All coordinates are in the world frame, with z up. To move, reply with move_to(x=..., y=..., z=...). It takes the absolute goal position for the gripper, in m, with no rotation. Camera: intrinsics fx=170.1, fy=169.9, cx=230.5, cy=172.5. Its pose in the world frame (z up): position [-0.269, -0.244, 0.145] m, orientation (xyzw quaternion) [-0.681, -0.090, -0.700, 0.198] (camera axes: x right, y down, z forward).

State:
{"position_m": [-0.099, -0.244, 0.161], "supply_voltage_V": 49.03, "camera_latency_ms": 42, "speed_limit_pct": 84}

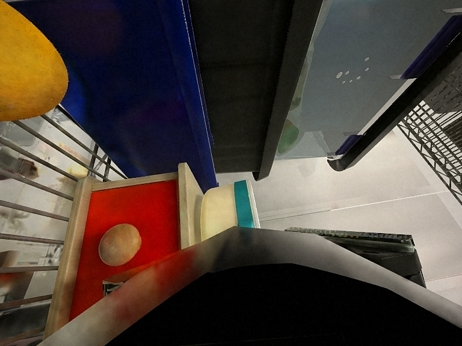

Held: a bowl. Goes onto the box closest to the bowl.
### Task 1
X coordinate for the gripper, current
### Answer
-0.099

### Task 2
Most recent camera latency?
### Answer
42 ms

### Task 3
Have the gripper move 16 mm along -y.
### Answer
move_to(x=-0.099, y=-0.260, z=0.161)
